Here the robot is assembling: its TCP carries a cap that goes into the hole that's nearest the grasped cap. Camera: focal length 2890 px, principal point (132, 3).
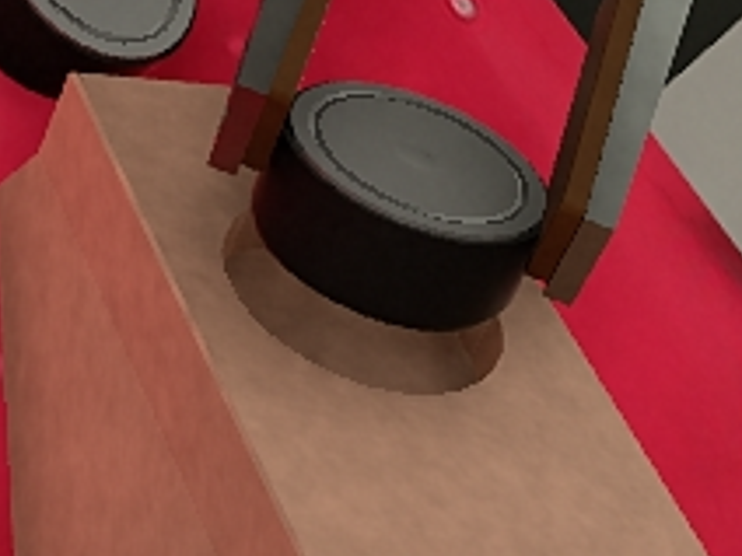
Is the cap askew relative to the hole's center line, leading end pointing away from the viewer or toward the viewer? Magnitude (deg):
toward, 4°
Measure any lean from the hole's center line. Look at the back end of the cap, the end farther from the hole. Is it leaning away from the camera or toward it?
Away
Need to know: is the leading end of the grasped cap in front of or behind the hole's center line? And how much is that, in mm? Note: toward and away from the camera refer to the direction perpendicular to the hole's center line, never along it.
0 mm
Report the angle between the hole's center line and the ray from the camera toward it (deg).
57°
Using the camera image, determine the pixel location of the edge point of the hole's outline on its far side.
(396, 220)
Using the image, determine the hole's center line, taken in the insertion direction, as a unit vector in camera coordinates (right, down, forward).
[-0.32, 0.81, 0.50]
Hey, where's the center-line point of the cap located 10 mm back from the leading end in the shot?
(407, 183)
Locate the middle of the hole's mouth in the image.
(363, 292)
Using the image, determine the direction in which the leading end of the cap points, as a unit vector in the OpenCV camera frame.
[-0.31, 0.85, 0.43]
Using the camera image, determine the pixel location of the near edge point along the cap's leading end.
(348, 312)
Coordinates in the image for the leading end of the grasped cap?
(378, 249)
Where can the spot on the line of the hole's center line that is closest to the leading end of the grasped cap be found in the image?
(381, 252)
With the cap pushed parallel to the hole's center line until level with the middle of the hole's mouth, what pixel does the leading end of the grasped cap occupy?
(360, 289)
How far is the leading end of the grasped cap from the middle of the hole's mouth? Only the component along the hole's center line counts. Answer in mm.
6 mm
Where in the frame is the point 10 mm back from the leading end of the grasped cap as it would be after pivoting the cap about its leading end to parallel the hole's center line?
(408, 186)
